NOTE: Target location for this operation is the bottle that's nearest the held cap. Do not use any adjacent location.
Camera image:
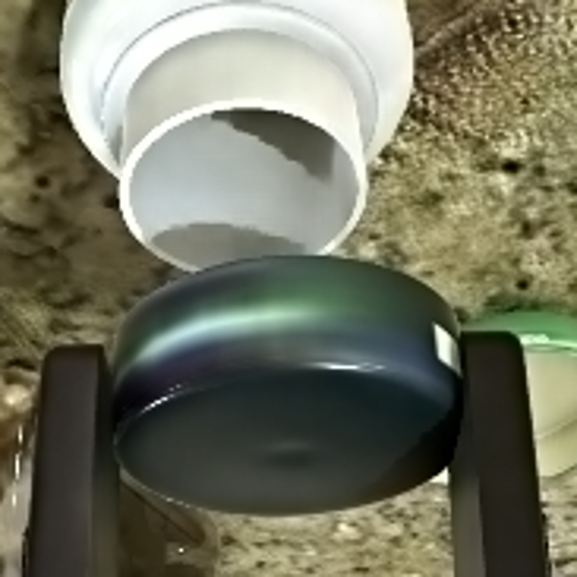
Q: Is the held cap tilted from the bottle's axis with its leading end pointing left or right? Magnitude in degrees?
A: right, 1°

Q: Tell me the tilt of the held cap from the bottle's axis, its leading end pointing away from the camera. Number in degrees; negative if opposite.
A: -9

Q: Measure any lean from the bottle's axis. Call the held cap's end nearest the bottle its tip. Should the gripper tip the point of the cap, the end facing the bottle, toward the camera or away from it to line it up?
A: Away from it

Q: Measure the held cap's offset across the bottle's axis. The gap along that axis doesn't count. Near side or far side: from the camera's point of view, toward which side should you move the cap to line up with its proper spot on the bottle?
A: Near side

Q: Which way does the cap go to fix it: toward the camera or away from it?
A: Toward the camera, 3.3 mm.

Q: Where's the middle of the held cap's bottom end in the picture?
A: [286, 349]

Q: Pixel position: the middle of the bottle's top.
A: [243, 196]

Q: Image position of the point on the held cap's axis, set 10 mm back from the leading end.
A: [291, 427]

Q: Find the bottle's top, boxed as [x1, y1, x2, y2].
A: [119, 100, 368, 278]

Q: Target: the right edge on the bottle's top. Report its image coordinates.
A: [368, 188]

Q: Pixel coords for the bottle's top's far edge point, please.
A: [250, 279]

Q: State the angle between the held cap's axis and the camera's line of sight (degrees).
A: 61°

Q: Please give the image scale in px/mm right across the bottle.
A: 7.9

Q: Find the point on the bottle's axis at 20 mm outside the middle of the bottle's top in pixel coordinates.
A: [249, 317]

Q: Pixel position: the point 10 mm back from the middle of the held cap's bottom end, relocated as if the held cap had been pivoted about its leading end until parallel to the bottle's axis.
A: [292, 420]

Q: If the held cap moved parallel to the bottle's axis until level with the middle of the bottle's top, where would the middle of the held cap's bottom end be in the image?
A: [276, 212]

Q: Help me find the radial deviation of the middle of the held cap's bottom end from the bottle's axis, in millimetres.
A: 5.2 mm
